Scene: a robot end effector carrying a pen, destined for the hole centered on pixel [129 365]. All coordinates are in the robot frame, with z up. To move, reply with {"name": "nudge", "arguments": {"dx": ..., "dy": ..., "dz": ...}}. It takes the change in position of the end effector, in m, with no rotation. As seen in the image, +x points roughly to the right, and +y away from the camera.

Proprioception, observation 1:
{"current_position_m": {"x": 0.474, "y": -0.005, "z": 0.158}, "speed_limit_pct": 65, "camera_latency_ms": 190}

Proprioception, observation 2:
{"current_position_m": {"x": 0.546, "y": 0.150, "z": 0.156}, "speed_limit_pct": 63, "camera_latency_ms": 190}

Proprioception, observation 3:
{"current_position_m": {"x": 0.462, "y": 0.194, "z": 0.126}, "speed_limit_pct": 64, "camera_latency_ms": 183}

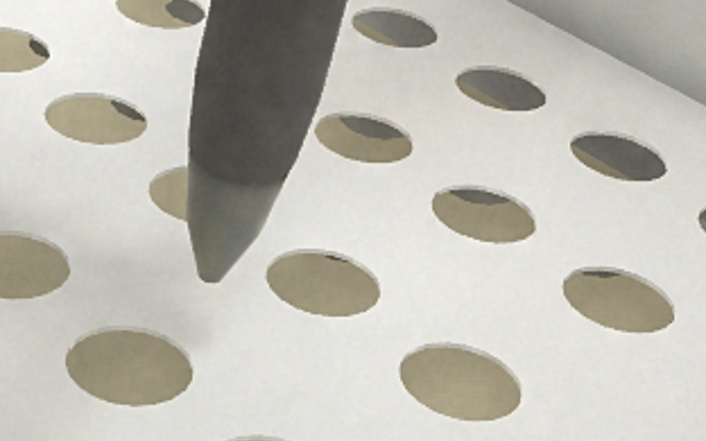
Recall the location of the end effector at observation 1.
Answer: {"x": 0.474, "y": -0.005, "z": 0.158}
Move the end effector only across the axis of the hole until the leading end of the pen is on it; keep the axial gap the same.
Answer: {"name": "nudge", "arguments": {"dx": -0.006, "dy": -0.003, "dz": 0.000}}
